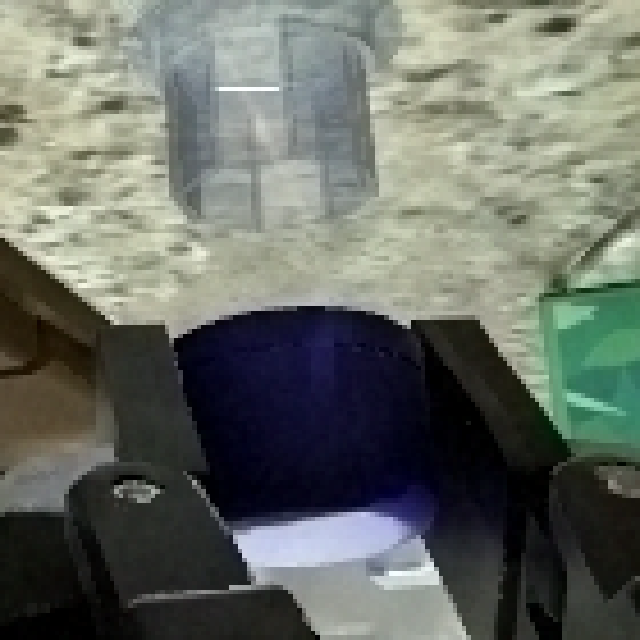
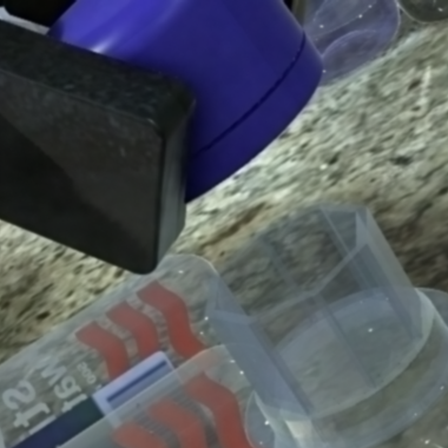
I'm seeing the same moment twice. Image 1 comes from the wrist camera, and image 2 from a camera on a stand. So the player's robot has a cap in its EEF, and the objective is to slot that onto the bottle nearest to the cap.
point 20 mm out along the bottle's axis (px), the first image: (289, 365)
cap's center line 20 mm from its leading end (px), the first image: (302, 534)
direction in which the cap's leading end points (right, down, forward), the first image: [-0.03, -0.91, 0.42]
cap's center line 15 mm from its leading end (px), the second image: (143, 33)
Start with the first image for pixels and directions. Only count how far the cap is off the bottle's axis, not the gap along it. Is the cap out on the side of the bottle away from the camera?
Yes
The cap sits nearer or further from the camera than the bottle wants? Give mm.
Further, 1.8 mm.
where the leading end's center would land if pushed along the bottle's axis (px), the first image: (274, 201)
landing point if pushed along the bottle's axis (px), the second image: (297, 257)
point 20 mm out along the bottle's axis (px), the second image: (202, 130)
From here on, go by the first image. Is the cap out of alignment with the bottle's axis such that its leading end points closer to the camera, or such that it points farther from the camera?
farther
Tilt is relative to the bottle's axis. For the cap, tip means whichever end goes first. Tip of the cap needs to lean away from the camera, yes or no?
No
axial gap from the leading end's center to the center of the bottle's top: 18.7 mm
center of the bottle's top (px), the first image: (275, 196)
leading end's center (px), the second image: (221, 134)
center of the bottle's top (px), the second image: (284, 261)
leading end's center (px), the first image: (287, 358)
